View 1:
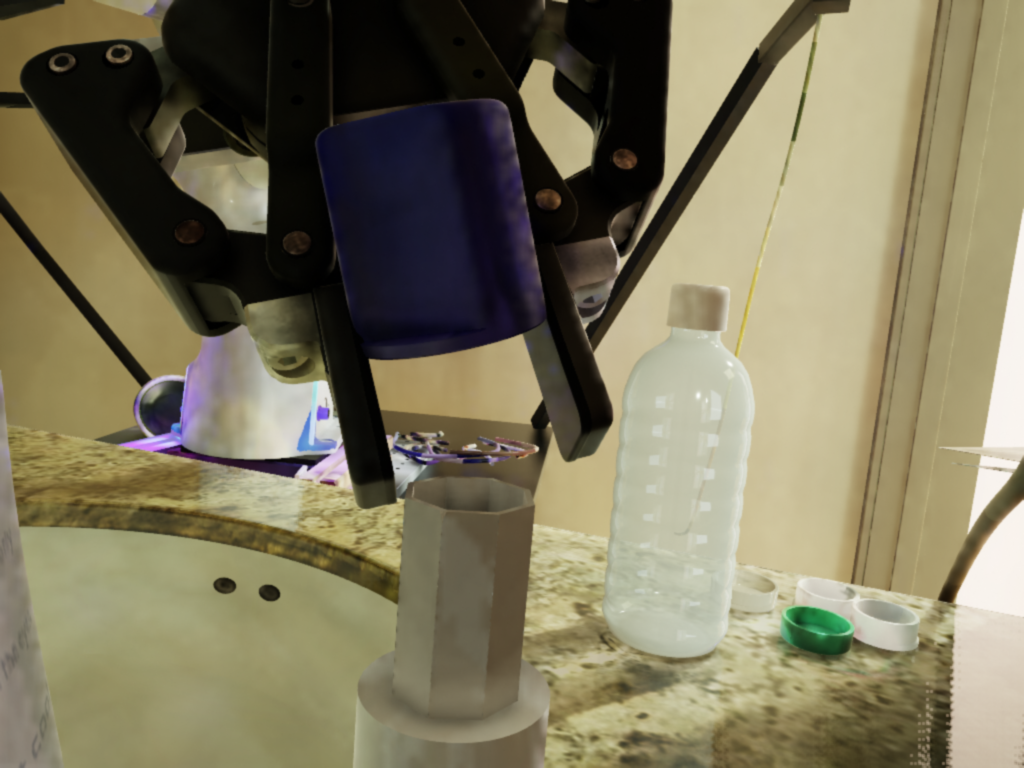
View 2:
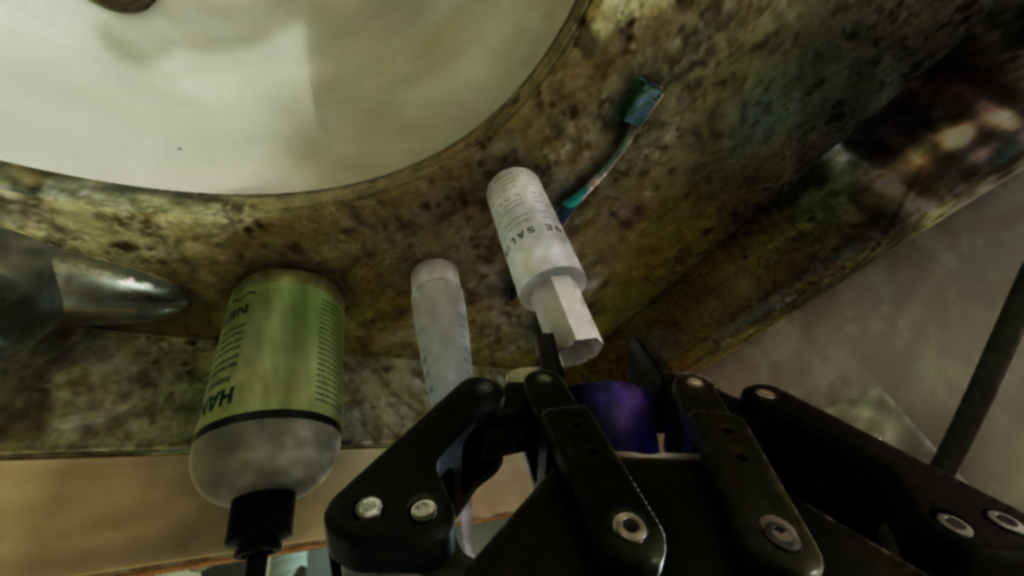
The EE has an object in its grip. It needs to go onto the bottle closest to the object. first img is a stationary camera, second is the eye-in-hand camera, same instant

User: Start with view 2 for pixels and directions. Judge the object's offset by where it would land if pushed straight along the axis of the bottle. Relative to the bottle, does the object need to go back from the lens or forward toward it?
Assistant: Back from the lens, 12.4 mm.
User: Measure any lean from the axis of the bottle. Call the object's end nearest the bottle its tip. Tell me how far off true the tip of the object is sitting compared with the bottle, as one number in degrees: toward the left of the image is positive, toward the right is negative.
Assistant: -16°
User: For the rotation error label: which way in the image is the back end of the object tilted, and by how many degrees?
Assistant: Left, 16°
